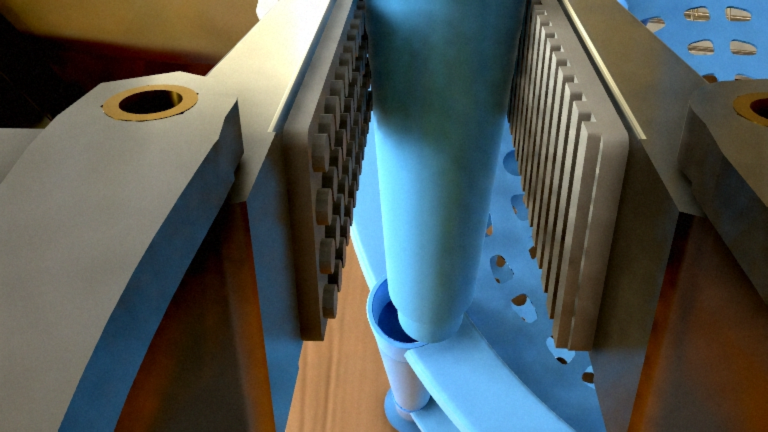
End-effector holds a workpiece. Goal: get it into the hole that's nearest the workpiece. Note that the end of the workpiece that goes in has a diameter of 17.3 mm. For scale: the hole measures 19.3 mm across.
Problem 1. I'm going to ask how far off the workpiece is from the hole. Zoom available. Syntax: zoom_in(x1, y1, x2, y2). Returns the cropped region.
zoom_in(310, 210, 520, 420)
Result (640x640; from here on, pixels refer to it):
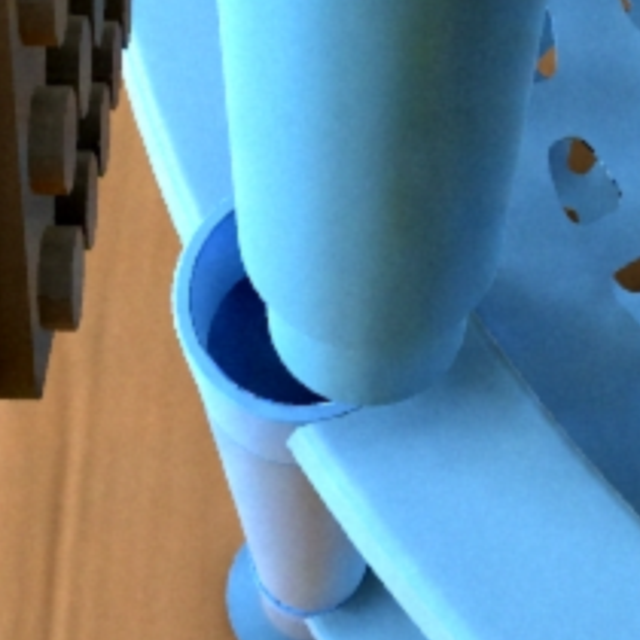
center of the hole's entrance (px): [300, 295]
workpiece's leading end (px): [366, 314]
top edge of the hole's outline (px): [299, 189]
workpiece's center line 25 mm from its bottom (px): [372, 192]
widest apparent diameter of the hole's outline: 219 px
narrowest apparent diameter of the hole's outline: 213 px
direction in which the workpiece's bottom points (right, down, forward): [0.04, 0.50, 0.87]
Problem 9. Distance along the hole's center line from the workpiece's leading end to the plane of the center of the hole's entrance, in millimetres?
Hard to tell from nearly end-on: about 0 to 12 mm. A side view would settle it.
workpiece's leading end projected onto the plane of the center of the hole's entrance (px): [366, 323]
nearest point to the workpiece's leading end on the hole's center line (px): [300, 286]
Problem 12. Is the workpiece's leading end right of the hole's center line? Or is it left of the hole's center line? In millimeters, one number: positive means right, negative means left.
5.8
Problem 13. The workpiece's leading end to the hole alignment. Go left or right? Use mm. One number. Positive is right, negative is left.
-5.8
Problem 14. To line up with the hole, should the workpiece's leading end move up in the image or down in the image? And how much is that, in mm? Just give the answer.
up, 2.6 mm
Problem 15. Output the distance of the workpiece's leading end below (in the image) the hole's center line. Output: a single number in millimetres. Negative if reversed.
2.6
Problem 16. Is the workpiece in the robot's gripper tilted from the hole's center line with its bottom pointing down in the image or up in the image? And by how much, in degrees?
down, 11°
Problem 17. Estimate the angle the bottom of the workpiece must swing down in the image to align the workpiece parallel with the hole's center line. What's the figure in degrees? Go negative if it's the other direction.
-11
